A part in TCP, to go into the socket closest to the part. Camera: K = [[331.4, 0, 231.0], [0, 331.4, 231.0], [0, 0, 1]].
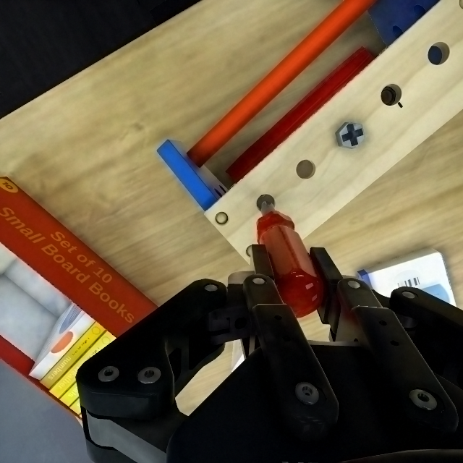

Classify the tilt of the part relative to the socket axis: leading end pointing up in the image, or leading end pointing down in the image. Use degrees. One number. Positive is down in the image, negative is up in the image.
-9
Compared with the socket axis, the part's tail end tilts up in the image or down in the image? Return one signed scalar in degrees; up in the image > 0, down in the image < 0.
-9
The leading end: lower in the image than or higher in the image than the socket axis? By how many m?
higher, 0.0004 m
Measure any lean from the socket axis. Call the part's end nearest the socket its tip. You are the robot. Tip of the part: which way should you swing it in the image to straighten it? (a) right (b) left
a
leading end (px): [265, 203]
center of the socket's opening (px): [265, 203]
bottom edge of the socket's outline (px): [265, 212]
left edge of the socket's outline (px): [256, 203]
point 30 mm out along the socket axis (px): [268, 210]
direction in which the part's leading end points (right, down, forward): [-0.01, -0.39, 0.92]
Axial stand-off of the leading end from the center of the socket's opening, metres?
Can't tell exactly when looking along the axis: roughly 0.0000 to 0.0150 m. A side view would settle it.
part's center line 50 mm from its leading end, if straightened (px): [269, 215]
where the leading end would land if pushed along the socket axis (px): [265, 202]
